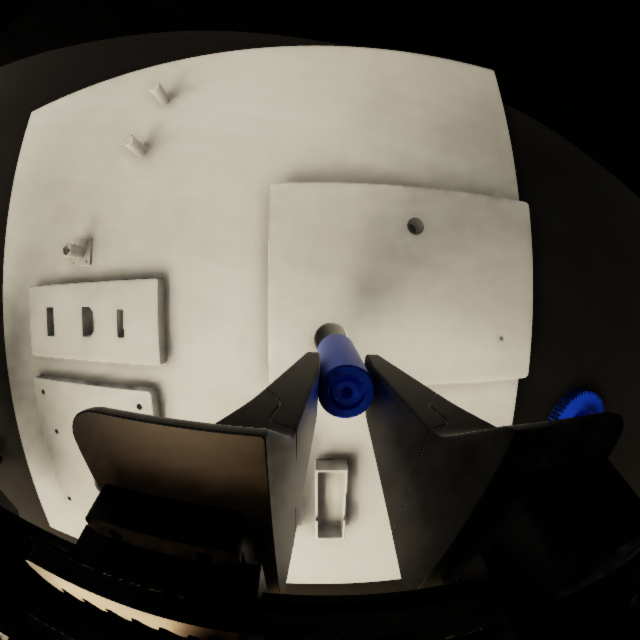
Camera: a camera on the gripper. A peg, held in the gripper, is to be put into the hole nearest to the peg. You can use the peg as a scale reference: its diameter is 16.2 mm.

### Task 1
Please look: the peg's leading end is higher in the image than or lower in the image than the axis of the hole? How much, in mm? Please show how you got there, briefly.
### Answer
Leading end at x=336, y=352, hole at x=331, y=339
Gap along the axis ≈ 23.8 mm
Pushed straight in, it lands at x=333, y=344
Its miss has a component of 4.8 px down in the image
Scale that way ≈ 1.99 px/mm
Offset = 4.8 / 1.99 = 2.4 mm
=> Lower, 2.4 mm

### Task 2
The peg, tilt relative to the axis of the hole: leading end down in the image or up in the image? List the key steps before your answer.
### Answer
Leading end at x=336, y=352
30 mm back along its center line: x=341, y=373
If it were straight, that would be at x=341, y=367
The difference has a component of 6.2 px down in the image
At about 2.91 px/mm, that's 6.2 / 2.91 = 2.1 mm
Its back end leans asin(2.1 / 30) = 4° that way, so its leading end points up in the image
=> Up

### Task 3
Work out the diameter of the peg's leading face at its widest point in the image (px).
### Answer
38 px

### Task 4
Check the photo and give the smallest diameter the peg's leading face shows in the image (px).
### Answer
37 px

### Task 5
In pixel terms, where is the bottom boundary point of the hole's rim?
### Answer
x=331, y=356

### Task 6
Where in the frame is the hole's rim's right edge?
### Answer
x=348, y=339

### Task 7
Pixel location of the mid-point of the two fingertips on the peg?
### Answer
x=338, y=368

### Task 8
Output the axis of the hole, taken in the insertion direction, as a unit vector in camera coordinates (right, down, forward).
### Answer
[-0.01, -0.07, 1.00]

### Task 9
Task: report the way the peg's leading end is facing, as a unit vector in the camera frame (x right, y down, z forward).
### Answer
[-0.01, -0.14, 0.99]

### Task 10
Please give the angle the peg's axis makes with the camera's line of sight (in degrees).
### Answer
14°

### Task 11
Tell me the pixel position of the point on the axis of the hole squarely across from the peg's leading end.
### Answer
x=333, y=346
